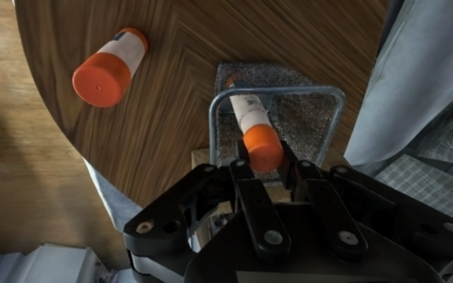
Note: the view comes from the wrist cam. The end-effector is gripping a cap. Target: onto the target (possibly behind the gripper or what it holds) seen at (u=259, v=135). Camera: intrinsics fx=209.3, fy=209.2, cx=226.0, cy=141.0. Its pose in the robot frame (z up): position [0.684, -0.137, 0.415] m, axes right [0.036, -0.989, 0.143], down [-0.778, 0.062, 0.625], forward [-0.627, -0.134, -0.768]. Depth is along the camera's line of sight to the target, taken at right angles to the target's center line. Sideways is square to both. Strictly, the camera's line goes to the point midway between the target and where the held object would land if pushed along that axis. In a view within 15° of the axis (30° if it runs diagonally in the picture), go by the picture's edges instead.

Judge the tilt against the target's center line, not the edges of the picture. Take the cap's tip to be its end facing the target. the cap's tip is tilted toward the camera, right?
no
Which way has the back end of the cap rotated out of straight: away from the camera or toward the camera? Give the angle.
Toward the camera, 5.9°
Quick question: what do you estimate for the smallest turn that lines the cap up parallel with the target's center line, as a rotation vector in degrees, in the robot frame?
[7, -3, 0]
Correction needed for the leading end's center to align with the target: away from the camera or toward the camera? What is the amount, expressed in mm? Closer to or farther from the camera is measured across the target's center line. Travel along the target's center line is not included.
Toward, 0.3 mm
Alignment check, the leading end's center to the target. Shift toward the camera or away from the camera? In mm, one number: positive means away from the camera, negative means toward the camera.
-0.3
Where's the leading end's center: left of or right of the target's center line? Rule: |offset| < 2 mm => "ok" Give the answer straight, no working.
ok
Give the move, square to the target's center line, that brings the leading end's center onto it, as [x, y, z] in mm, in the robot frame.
[0.7, -0.8, 0.0]
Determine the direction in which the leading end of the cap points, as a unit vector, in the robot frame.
[-0.06, -0.12, -0.99]
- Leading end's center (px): (259, 139)
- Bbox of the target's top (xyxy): [245, 123, 274, 146]
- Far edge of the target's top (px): (263, 145)
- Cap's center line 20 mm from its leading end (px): (264, 155)
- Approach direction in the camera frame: [-0.14, -0.62, 0.77]
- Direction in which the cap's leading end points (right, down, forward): [-0.02, -0.58, 0.81]
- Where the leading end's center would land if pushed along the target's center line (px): (258, 136)
